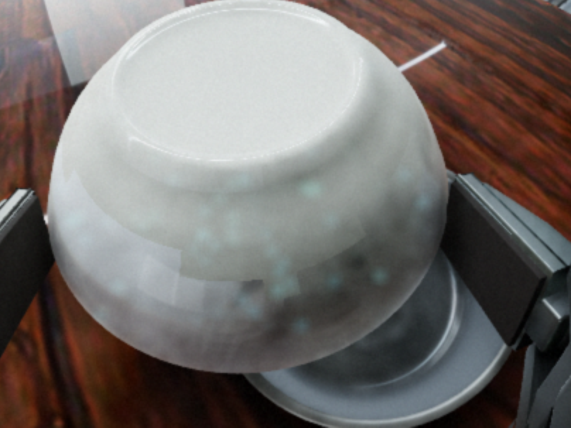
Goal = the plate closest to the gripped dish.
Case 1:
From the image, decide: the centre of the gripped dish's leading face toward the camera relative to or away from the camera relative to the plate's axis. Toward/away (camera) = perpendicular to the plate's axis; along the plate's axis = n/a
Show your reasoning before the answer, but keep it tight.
Bottom at (245, 165), plate at (380, 270)
Gap along the axis ≈ 9.2 mm
Pushed straight on, it lands at (246, 186)
Its miss has a component of 64.9 px away from the camera
Scale that way ≈ 3.49 px/mm
Offset = 64.9 / 3.49 = 18.6 mm
=> Away

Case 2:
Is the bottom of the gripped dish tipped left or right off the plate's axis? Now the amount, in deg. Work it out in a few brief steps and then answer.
Bottom at (245, 165)
30 mm back along its center line: (236, 70)
If it were straight, that would be at (240, 70)
The difference has a component of 4.0 px left
At about 4.98 px/mm, that's 4.0 / 4.98 = 0.8 mm
Its rear end leans asin(0.8 / 30) = 2° that way, so its bottom points right
=> Right, 2°
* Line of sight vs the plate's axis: 27°
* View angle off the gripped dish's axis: 38°
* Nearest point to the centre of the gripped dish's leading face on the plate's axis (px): (389, 253)
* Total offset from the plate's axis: 40.2 mm
